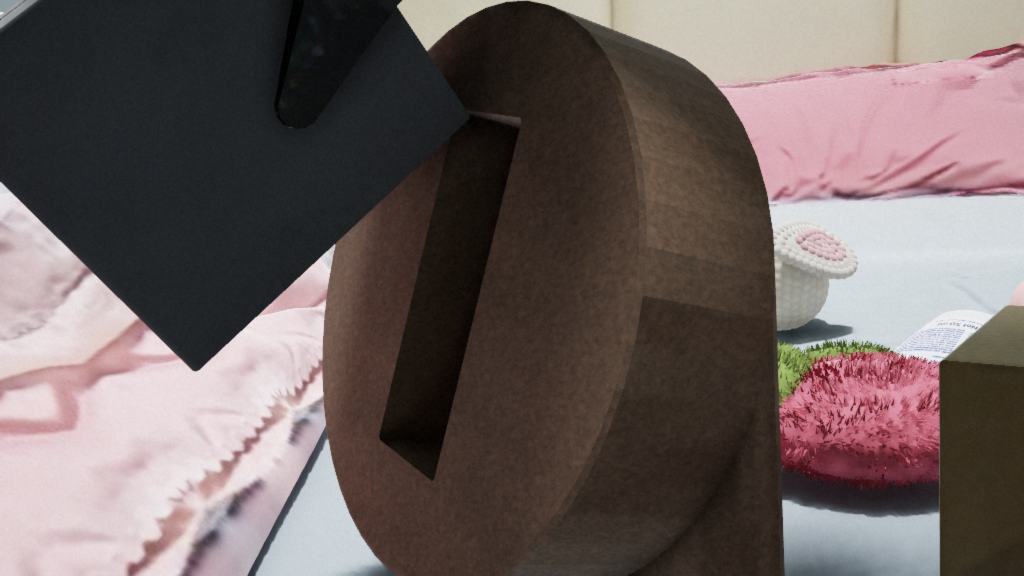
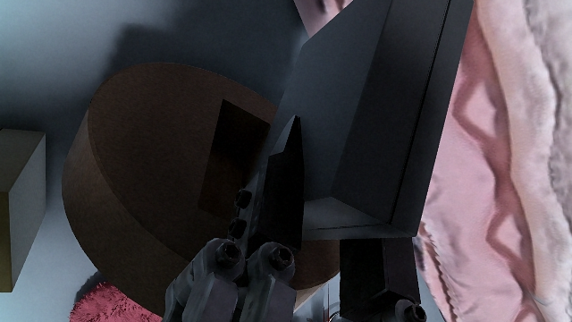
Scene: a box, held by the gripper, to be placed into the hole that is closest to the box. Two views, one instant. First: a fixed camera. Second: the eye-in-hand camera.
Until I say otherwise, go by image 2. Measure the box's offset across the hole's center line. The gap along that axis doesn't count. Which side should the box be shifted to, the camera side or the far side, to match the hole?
The far side, 1.6 mm.

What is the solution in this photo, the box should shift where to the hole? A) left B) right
A

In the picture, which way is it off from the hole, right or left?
right

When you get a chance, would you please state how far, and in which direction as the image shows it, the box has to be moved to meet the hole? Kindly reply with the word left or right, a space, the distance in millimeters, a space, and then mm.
left 15.2 mm

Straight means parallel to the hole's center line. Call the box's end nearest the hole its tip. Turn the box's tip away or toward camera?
toward

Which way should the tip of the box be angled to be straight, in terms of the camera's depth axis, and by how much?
Toward the camera, 35°
